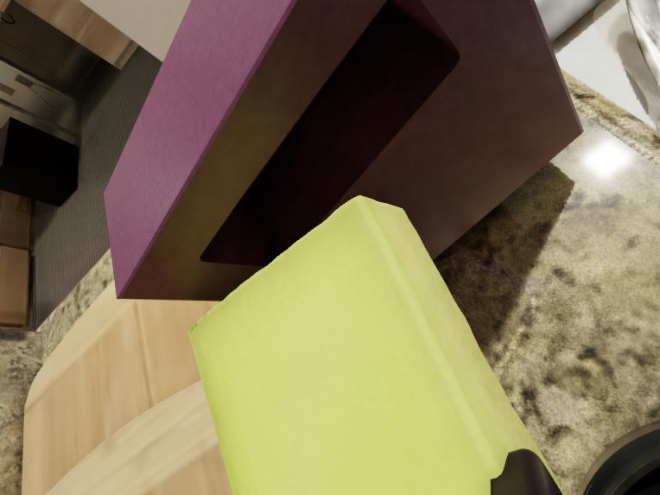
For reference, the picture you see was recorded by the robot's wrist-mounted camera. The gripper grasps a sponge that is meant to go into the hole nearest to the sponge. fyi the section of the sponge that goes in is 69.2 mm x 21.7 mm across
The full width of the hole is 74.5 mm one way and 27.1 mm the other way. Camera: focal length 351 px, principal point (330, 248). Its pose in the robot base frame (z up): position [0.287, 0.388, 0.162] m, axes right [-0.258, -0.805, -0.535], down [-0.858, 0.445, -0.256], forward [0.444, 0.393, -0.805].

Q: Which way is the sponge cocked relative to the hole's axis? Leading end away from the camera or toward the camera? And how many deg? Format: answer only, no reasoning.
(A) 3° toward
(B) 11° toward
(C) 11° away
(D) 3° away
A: B
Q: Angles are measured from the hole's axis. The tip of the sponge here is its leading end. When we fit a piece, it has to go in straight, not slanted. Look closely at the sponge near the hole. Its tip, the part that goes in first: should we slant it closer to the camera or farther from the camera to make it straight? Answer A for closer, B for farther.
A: B
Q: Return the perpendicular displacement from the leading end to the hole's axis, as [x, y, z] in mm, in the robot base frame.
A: [5.3, -25.6, 9.9]
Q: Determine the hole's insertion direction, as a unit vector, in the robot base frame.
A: [0.98, 0.20, 0.00]
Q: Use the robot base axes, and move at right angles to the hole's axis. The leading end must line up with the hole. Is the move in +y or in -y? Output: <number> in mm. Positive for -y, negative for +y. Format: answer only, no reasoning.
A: 25.6
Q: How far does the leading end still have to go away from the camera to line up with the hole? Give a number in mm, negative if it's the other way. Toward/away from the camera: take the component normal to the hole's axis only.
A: -19.4
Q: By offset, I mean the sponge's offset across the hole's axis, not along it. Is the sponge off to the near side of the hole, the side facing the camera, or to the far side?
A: far
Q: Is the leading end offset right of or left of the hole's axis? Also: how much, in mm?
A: left, 20.2 mm
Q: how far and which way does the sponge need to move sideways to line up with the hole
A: 20.2 mm right
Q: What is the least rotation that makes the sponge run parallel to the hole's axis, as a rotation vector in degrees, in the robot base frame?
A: [-2, 8, 8]
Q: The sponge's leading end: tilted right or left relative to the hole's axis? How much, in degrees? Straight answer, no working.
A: right, 4°
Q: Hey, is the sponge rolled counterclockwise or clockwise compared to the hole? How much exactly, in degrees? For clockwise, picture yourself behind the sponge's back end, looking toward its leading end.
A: clockwise, 1°
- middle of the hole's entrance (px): (319, 168)
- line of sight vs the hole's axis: 47°
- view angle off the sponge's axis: 70°
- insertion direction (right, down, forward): [-0.42, -0.75, 0.51]
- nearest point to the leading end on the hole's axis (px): (335, 193)
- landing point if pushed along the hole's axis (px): (272, 246)
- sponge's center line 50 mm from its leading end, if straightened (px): (371, 469)
